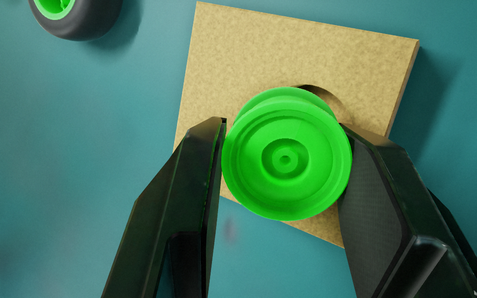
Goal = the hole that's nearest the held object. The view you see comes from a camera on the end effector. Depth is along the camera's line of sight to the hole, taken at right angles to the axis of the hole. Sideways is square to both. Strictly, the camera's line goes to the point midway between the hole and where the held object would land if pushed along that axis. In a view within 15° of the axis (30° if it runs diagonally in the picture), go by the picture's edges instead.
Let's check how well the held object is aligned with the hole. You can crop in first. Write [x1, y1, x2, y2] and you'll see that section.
[180, 10, 390, 220]
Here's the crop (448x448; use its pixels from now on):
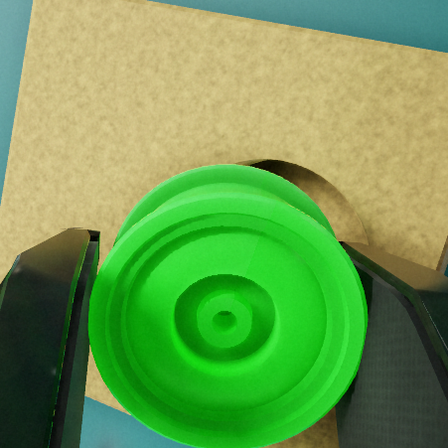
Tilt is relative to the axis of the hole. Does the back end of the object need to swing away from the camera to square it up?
Yes
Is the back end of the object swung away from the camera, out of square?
No
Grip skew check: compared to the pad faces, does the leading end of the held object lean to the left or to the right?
Right
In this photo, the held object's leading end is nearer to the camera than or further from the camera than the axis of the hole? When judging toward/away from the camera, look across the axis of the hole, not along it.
Further
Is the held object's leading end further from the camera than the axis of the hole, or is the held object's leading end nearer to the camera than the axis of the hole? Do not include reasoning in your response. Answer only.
Further
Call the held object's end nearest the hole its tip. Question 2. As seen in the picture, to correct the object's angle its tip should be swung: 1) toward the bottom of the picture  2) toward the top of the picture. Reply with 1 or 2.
1
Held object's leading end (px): (223, 278)
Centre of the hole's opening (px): (260, 268)
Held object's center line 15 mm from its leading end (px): (224, 314)
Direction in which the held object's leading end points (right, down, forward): [0.12, -0.33, 0.94]
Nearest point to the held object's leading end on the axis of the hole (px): (233, 279)
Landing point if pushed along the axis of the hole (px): (250, 267)
